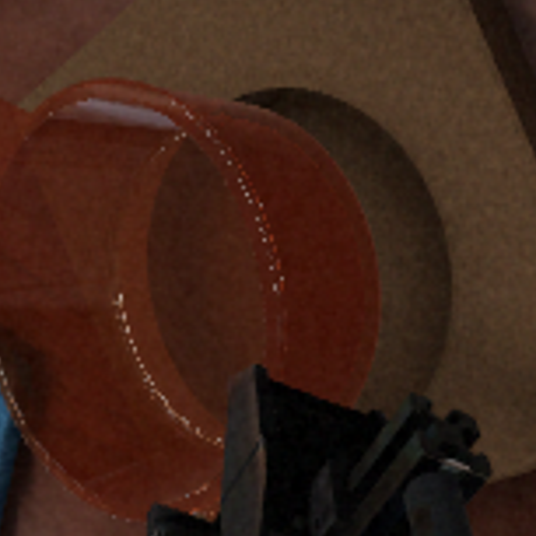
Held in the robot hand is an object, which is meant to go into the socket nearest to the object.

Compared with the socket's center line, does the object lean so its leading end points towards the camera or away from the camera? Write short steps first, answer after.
If it were straight, the object would be seen about 40° from end-on
It's seen about 42° from end-on
Its back end leans 42 - 40 = 2° away from the camera, so its leading end points towards the camera
So: Towards
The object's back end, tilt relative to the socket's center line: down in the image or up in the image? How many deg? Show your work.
Leading end at [234, 287]
30 mm back along its center line: [136, 303]
If it were straight, that would be at [141, 307]
The difference has a component of 5.6 px up in the image
At about 4.95 px/mm, that's 5.6 / 4.95 = 1.1 mm
Its back end leans asin(1.1 / 30) = 2° that way, so its leading end points down in the image
So: Up, 2°
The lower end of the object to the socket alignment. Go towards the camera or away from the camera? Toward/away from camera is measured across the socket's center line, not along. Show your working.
Leading end at [234, 287], socket at [282, 279]
Gap along the axis ≈ 11.5 mm
Pushed straight in, it lands at [265, 281]
Its miss has a component of 17.5 px away from the camera
Scale that way ≈ 3.36 px/mm
Offset = 17.5 / 3.36 = 5.2 mm
So: Towards
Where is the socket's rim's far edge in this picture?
[152, 307]
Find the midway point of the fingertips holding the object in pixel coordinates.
[257, 466]
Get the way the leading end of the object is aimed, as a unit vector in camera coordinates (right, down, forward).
[0.60, -0.14, 0.78]
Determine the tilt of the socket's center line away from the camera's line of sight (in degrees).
37°
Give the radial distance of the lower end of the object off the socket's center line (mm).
5.2 mm
